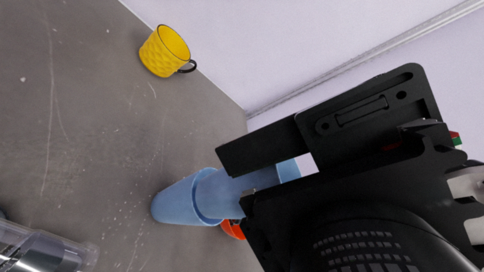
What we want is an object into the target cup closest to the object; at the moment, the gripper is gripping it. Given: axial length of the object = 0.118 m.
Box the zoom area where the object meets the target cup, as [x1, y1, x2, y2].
[110, 32, 350, 272]
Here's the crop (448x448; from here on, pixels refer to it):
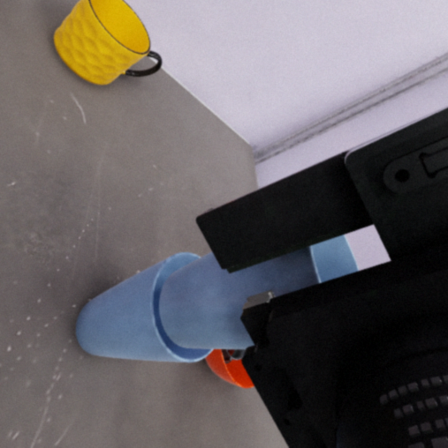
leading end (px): (188, 306)
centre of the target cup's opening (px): (193, 302)
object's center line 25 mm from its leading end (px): (213, 299)
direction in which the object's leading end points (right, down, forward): [-0.81, 0.36, 0.47]
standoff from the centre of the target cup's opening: 15 mm
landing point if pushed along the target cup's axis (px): (173, 309)
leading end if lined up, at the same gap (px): (207, 299)
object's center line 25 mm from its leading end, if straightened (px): (214, 300)
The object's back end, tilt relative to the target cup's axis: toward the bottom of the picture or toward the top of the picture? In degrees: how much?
1° up
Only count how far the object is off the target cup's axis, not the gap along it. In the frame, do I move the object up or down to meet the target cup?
up
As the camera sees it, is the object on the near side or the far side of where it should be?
the near side
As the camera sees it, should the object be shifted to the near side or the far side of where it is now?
the far side
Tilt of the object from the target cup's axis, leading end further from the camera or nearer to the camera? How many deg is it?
1° further
